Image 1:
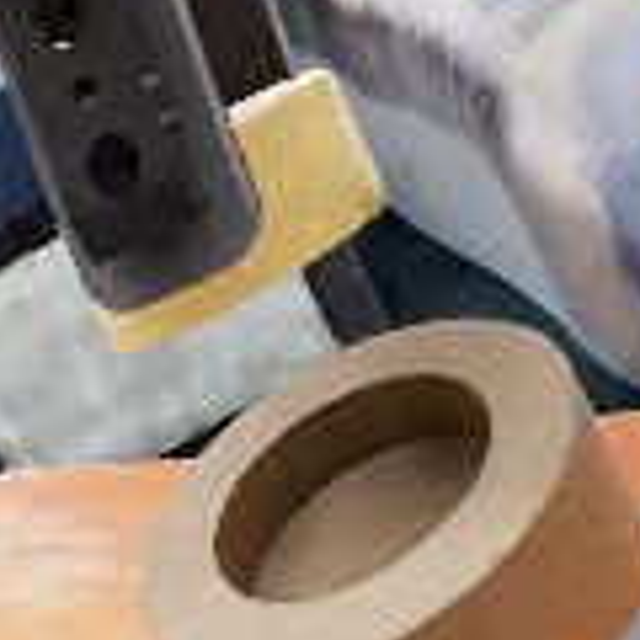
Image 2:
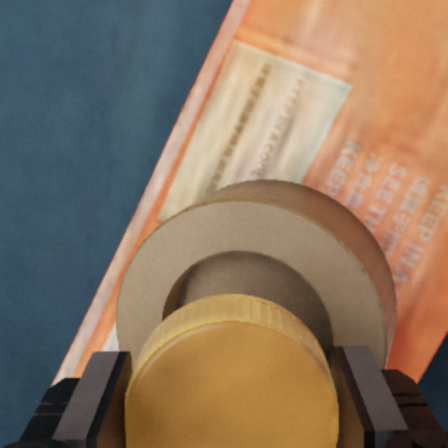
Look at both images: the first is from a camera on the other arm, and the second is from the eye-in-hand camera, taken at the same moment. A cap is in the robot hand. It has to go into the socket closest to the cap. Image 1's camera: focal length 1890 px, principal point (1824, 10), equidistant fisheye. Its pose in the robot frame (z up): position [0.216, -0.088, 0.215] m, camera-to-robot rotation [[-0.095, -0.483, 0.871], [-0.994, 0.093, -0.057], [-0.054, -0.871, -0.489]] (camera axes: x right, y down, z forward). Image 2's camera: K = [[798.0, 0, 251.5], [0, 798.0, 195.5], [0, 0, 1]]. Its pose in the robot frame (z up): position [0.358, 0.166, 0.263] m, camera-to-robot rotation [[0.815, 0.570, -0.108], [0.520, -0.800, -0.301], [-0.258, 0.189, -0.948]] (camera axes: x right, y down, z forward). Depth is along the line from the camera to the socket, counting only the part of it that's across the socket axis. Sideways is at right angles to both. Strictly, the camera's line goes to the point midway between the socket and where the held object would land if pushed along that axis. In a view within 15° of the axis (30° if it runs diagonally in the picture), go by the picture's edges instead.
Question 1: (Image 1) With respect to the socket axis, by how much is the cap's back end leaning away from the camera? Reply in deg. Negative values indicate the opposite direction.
16
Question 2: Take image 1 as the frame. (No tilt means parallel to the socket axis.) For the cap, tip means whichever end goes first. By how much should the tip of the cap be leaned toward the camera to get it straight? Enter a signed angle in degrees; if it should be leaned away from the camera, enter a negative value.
-16°
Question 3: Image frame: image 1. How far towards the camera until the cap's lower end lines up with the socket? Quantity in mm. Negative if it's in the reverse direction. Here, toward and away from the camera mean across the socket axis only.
4.7
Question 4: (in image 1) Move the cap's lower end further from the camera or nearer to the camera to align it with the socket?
Nearer
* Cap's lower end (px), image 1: (250, 272)
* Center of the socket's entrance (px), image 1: (349, 482)
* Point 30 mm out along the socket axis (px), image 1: (238, 278)
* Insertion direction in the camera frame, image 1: [0.05, 0.87, 0.49]
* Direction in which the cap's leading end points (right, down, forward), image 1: [0.27, 0.91, 0.31]
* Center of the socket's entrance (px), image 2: (244, 336)
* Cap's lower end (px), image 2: (232, 389)
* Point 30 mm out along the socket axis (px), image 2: (205, 390)
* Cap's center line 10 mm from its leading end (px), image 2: (231, 409)
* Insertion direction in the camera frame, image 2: [0.26, -0.19, 0.95]
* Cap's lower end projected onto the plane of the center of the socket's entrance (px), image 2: (265, 339)
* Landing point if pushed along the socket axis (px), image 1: (351, 458)
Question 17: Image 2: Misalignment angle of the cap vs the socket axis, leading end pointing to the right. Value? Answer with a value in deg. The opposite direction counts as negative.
-16
